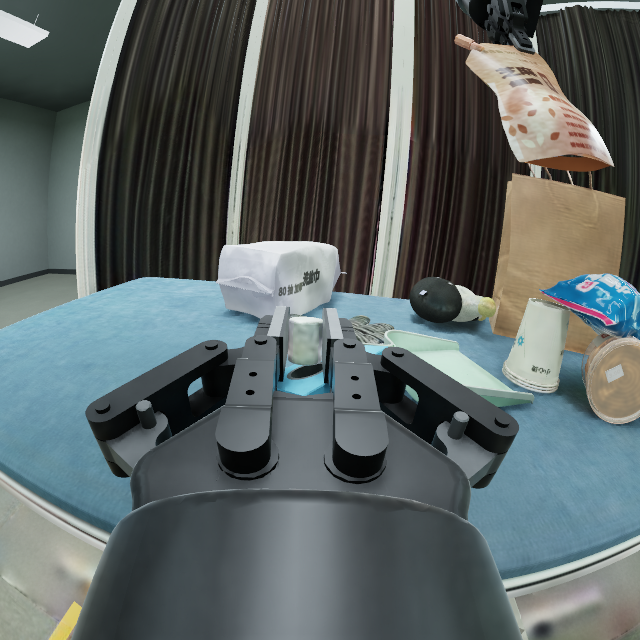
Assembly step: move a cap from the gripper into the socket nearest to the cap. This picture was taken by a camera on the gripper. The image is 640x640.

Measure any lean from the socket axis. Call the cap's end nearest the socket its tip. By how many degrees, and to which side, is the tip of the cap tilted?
18.1° to the left

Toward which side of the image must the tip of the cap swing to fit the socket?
Right
